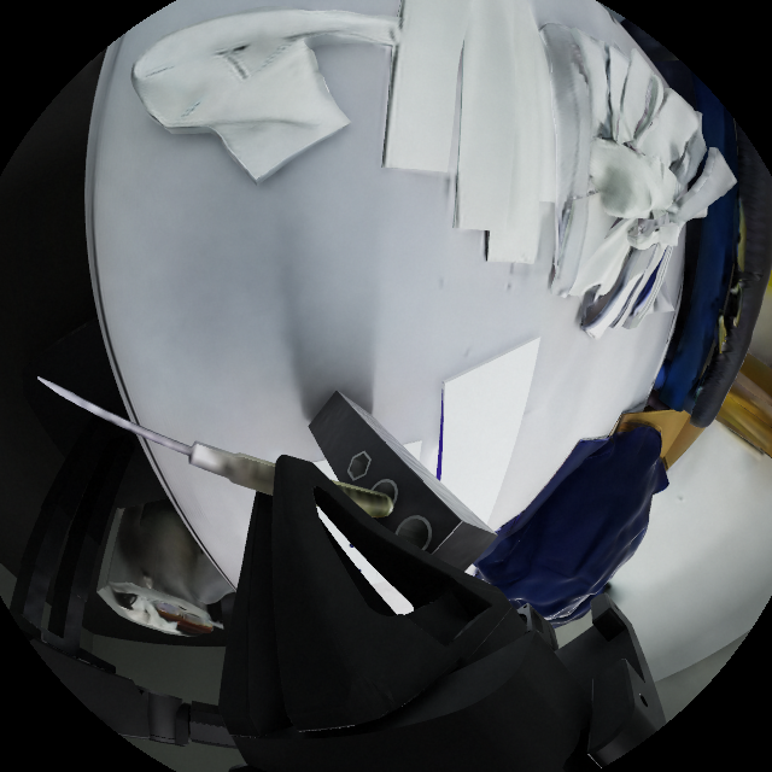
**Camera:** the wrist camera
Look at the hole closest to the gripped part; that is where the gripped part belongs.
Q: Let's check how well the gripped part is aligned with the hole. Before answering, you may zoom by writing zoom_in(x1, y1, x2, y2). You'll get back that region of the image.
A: zoom_in(330, 450, 460, 580)
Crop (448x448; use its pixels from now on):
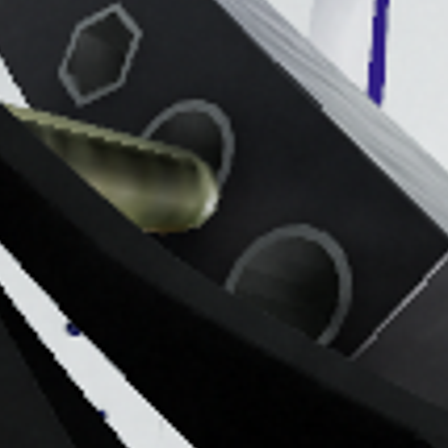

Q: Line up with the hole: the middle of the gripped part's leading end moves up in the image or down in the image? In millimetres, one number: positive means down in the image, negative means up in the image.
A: -3.2

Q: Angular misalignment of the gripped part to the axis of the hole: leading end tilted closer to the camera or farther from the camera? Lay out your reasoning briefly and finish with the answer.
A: If it were straight, the gripped part would be seen about 43° from end-on
It's seen about 39° from end-on
Its back end leans 43 - 39 = 4° closer to the camera, so its leading end points farther from the camera
So: Farther

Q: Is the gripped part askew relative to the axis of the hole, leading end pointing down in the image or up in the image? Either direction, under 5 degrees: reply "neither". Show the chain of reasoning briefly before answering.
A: Leading end at [197, 195]
10 mm back along its center line: [146, 185]
If it were straight, that would be at [146, 174]
The difference has a component of 10.3 px down in the image
At about 7.95 px/mm, that's 10.3 / 7.95 = 1.3 mm
Its back end leans asin(1.3 / 10) = 7° that way, so its leading end points up in the image
So: Up

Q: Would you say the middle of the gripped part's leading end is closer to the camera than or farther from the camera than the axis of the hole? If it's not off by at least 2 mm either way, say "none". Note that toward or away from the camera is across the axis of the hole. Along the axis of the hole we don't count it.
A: Closer

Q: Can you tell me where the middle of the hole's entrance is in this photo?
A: [178, 161]

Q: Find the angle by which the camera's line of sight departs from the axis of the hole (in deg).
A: 45 degrees

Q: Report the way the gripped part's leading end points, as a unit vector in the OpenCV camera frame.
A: [0.63, 0.41, 0.66]

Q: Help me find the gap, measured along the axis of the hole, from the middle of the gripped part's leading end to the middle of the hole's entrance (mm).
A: 1.1 mm

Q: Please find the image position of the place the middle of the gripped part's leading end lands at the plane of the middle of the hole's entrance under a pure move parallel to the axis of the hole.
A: [202, 197]
